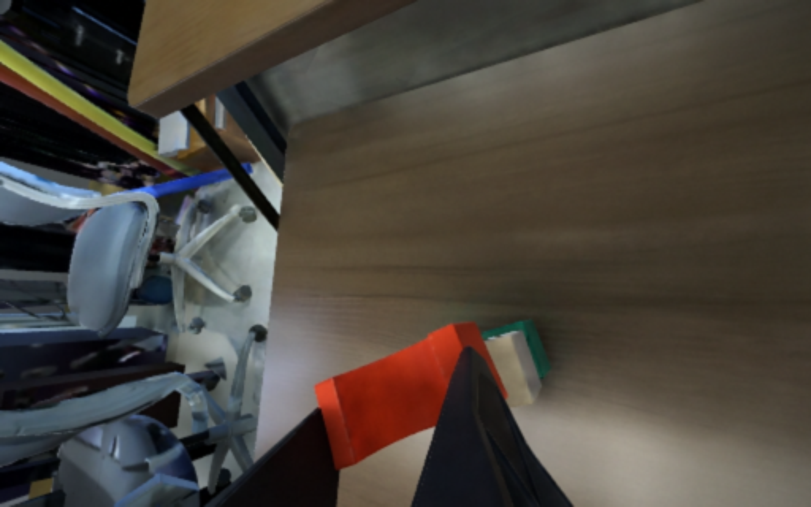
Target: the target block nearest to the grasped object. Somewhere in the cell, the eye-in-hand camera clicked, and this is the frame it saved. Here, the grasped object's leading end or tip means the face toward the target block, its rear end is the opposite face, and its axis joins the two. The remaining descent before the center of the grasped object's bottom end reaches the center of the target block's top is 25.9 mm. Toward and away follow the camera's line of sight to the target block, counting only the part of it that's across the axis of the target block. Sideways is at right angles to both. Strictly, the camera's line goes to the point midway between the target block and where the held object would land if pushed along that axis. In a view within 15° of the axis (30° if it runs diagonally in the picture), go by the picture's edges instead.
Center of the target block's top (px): (457, 381)
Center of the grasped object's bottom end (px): (424, 383)
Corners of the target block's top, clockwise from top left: (395, 363), (510, 333), (535, 405), (409, 424)
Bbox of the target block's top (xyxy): [395, 333, 535, 424]
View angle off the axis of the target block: 24°
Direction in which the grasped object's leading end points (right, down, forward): [0.44, 0.17, 0.88]
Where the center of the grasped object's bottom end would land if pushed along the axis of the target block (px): (449, 372)
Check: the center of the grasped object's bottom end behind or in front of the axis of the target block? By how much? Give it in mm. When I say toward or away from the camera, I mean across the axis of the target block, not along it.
1.8 mm behind
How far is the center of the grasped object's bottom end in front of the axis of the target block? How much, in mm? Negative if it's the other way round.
-1.8
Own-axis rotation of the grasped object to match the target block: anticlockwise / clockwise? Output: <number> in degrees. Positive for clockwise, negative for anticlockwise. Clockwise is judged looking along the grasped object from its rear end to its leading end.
7
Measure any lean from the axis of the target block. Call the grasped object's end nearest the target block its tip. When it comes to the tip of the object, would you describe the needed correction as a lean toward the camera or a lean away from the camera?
Toward
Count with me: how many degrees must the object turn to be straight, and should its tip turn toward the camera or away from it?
4 degrees, toward the camera.
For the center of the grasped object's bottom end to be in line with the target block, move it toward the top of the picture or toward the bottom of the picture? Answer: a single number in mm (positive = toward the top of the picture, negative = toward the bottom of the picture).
-5.3
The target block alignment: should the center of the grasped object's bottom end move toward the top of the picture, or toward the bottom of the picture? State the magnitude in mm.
5.3 mm down
